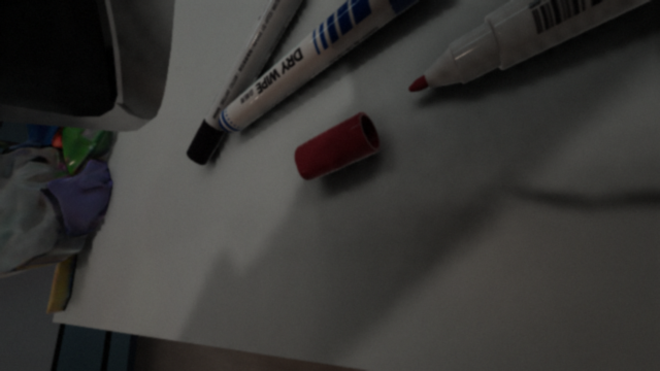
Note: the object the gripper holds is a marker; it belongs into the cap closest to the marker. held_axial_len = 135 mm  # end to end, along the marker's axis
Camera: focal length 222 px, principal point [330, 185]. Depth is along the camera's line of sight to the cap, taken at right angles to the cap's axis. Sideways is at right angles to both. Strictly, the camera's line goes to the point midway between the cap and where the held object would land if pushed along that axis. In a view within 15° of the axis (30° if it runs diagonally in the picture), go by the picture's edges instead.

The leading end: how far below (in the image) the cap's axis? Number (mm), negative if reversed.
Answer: -6.5

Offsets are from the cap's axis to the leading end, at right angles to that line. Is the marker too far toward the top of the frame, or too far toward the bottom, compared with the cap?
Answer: Too far toward the top

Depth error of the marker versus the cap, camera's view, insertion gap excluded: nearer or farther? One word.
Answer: farther
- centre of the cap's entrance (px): [370, 131]
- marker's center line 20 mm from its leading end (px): [478, 52]
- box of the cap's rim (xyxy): [361, 115, 378, 148]
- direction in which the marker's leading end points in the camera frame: [-0.76, 0.27, 0.58]
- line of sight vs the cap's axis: 71°
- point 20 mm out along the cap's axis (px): [430, 102]
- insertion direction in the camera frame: [-0.78, 0.29, 0.55]
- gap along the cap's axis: 15.1 mm
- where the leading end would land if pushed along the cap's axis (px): [368, 111]
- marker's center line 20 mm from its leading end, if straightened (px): [478, 52]
